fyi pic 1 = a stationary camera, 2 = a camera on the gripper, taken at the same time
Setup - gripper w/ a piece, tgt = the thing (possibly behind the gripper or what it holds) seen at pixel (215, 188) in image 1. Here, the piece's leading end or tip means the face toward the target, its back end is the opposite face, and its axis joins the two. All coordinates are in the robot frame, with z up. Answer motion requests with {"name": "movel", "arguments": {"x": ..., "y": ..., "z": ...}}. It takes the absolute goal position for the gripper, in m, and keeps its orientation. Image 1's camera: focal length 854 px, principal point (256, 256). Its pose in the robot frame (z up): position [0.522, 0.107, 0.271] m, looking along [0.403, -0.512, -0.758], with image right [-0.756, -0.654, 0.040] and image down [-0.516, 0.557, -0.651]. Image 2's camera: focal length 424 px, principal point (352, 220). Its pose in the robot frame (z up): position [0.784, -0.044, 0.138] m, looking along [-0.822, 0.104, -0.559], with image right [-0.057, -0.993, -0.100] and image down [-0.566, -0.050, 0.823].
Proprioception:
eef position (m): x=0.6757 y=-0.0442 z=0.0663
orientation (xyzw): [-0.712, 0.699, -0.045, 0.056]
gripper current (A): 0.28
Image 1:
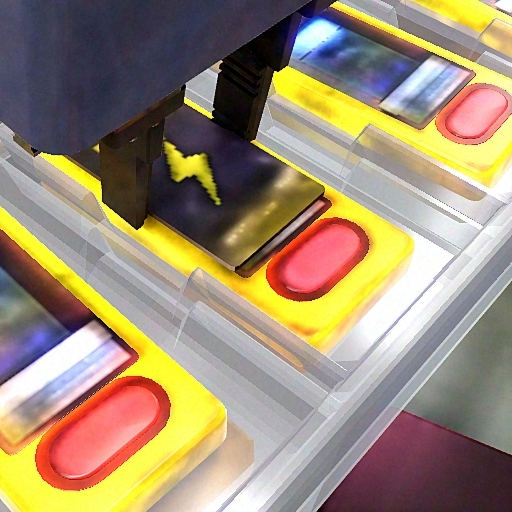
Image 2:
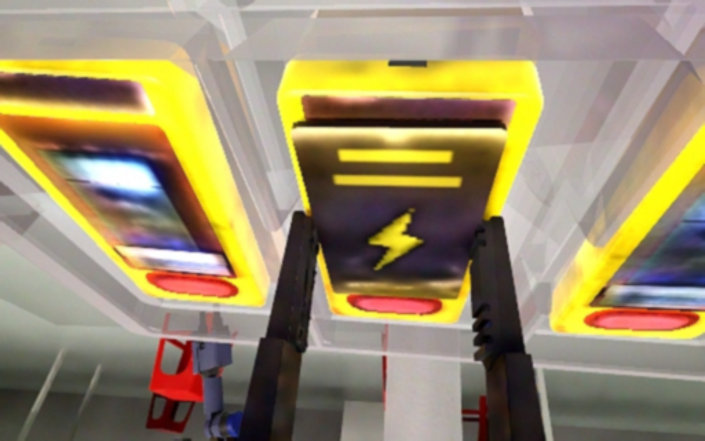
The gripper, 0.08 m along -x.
{"name": "movel", "arguments": {"x": 0.5957, "y": -0.0442, "z": 0.0663}}

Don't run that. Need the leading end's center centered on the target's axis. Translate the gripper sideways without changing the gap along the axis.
{"name": "movel", "arguments": {"x": 0.6616, "y": -0.0452, "z": 0.0663}}
